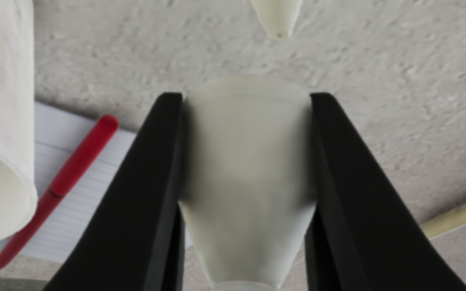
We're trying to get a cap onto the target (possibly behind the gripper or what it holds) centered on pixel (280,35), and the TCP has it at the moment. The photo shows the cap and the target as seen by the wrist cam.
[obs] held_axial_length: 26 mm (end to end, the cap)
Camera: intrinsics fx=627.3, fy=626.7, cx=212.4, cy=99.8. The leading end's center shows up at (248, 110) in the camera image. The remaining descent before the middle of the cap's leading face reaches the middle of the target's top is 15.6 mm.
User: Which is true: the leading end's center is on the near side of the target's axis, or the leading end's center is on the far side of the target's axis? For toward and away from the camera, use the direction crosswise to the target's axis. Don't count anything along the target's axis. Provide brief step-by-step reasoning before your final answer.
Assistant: Leading end at (248, 110), target at (280, 35)
Gap along the axis ≈ 15.6 mm
Pushed straight on, it lands at (243, 29)
Its miss has a component of 9.2 px to the near side
Scale that way ≈ 4.1 px/mm
Offset = 9.2 / 4.1 = 2.2 mm
=> Near side
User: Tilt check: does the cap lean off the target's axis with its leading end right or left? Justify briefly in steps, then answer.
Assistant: Leading end at (248, 110)
20 mm back along its center line: (245, 243)
If it were straight, that would be at (257, 239)
The difference has a component of 12.9 px left
At about 7.8 px/mm, that's 12.9 / 7.8 = 1.7 mm
Its tail end leans asin(1.7 / 20) = 5° that way, so its leading end points right
=> Right
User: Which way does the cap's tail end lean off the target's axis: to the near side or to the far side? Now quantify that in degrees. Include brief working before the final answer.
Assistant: If it were straight, the cap would be seen about 56° from end-on
It's seen about 60° from end-on
Its tail end leans 60 - 56 = 4° to the far side, so its leading end points to the near side
=> 4° to the far side
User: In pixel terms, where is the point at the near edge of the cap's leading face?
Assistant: (243, 73)
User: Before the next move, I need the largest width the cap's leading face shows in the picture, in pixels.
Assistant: 134
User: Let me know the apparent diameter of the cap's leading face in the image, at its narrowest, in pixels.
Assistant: 68
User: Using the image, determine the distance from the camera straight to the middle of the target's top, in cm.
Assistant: 10.3 cm
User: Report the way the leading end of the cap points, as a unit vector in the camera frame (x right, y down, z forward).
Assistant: [0.05, -0.85, 0.52]
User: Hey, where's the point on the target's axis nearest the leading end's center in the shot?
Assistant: (289, 115)
